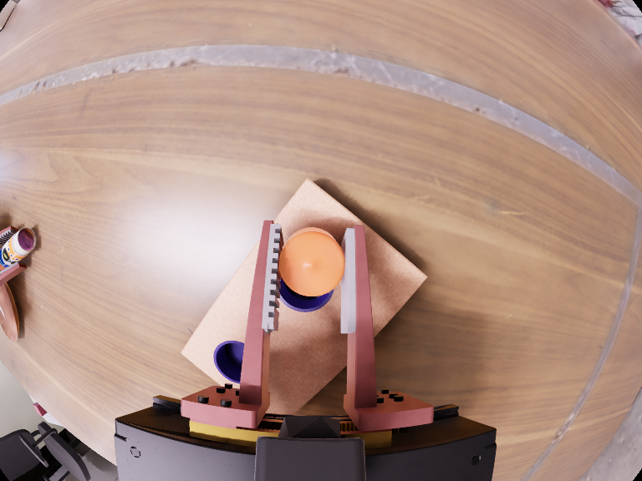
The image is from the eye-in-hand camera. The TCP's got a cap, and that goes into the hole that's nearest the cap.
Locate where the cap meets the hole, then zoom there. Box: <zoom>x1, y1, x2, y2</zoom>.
<zoom>220, 170, 400, 350</zoom>
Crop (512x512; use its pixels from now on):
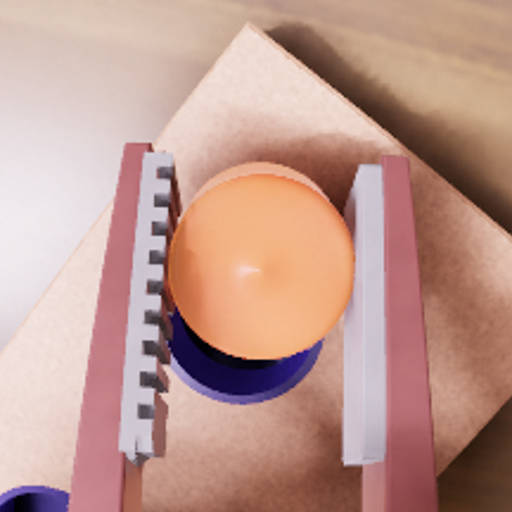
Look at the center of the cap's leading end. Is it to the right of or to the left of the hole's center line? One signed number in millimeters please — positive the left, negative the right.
-4.5
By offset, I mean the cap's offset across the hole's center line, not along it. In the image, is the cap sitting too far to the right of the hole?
Yes
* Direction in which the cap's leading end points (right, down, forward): [-0.04, -0.10, 0.99]
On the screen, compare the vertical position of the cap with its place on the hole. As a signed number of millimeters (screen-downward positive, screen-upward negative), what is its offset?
-15.6 mm
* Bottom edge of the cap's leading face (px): [260, 320]
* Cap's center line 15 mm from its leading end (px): [261, 258]
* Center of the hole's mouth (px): [238, 323]
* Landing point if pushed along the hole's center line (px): [262, 238]
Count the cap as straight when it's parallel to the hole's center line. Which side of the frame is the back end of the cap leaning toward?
Right
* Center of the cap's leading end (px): [260, 242]
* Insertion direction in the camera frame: [0.05, -0.10, 0.99]
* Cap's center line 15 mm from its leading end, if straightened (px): [251, 258]
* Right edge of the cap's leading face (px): [339, 242]
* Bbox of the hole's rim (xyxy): [163, 247, 315, 395]
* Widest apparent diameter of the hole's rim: 154 px
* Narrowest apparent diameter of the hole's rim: 146 px
